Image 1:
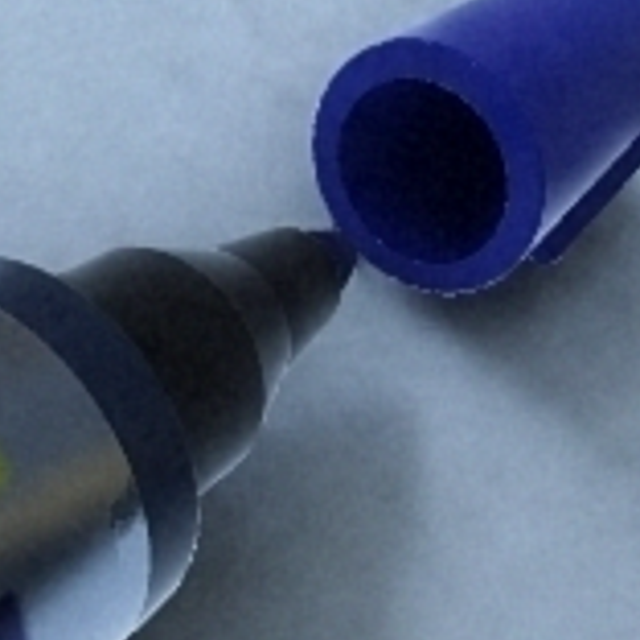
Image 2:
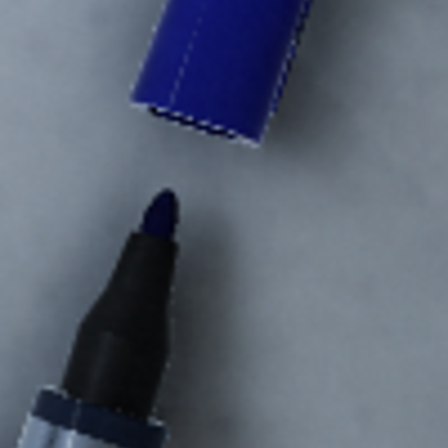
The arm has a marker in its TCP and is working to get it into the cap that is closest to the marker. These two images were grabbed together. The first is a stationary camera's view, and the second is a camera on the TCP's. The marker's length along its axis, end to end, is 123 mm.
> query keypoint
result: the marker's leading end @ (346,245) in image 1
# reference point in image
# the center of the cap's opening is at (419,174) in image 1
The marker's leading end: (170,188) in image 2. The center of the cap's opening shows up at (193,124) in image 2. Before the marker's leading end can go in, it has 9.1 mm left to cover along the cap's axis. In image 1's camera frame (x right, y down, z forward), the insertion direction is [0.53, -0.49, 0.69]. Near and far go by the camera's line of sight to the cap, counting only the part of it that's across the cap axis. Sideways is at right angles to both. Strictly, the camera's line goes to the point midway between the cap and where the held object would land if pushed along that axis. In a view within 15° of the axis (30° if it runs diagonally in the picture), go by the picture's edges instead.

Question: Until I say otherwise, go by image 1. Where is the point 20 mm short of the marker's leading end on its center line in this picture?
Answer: (169,359)

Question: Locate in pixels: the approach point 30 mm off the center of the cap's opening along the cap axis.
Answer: (144,375)

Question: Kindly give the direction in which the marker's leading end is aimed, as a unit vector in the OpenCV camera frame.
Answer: [0.47, -0.40, 0.78]

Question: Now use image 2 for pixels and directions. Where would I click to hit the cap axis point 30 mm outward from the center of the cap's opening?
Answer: (119,336)

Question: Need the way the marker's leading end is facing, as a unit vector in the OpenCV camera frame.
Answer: [0.30, -0.95, 0.09]

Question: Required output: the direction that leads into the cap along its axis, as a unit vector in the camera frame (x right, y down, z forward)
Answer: [0.32, -0.95, -0.05]

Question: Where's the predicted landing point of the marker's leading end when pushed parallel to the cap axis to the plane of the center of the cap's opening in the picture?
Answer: (192,124)

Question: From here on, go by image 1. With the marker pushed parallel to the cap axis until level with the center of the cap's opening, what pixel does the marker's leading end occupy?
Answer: (413,195)

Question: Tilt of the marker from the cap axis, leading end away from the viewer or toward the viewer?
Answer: away

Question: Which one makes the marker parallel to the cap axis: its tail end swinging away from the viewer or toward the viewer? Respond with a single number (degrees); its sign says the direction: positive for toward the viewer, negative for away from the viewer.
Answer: -7.4

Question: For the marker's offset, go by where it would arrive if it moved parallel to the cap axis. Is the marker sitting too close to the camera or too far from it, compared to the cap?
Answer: Too far

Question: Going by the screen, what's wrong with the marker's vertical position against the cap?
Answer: It's low

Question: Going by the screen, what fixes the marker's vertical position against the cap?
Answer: Bring it higher

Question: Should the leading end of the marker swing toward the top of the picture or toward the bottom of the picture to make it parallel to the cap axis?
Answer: up

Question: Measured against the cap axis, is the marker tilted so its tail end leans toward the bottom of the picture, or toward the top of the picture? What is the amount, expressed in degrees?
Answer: 2.4° up
